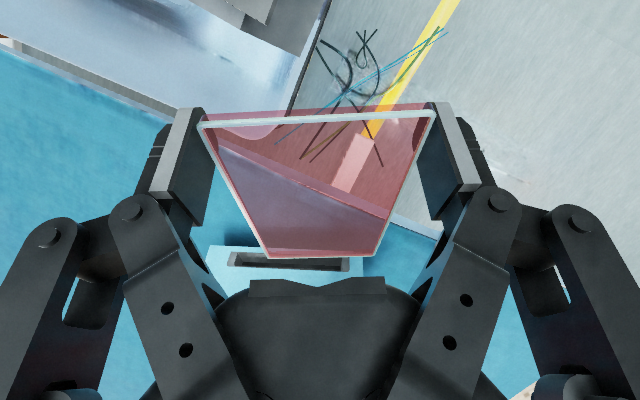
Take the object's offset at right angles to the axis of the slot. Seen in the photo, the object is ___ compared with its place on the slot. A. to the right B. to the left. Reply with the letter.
A
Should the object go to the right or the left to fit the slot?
It should go to the left.
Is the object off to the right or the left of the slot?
It's off to the right.
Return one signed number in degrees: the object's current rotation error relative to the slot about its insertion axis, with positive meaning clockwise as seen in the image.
-4
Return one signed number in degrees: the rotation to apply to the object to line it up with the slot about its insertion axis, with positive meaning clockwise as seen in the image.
4
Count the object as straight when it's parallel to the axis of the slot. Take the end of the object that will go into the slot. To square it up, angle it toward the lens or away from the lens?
Toward the lens
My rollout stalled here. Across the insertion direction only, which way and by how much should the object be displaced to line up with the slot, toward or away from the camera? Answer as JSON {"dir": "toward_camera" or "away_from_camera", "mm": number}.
{"dir": "away_from_camera", "mm": 4}
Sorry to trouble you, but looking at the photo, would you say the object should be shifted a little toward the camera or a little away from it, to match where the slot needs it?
away
